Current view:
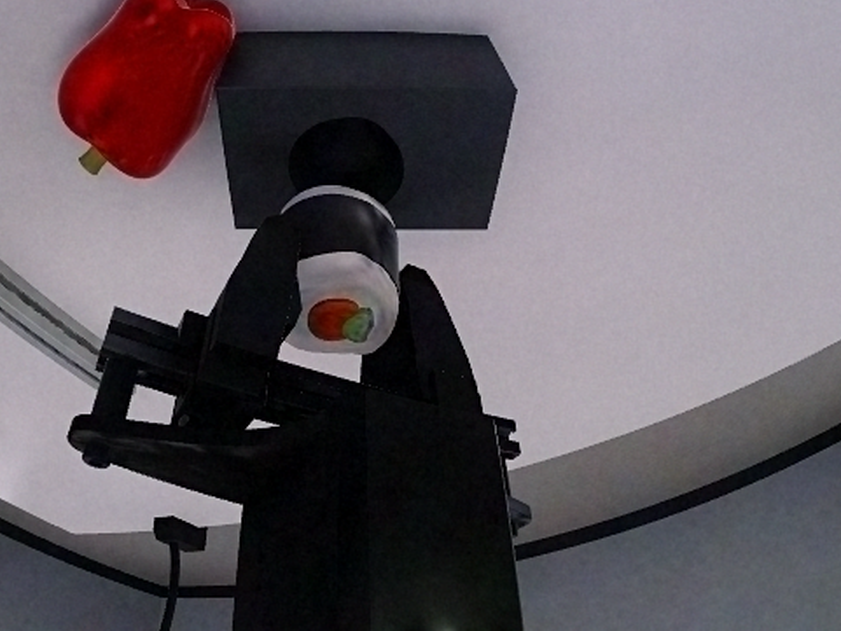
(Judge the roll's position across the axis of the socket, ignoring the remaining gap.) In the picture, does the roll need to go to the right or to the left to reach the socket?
It needs to go to the right.
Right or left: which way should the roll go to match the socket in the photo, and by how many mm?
Right, 3.6 mm
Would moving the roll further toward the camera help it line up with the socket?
Yes
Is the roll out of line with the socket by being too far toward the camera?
No
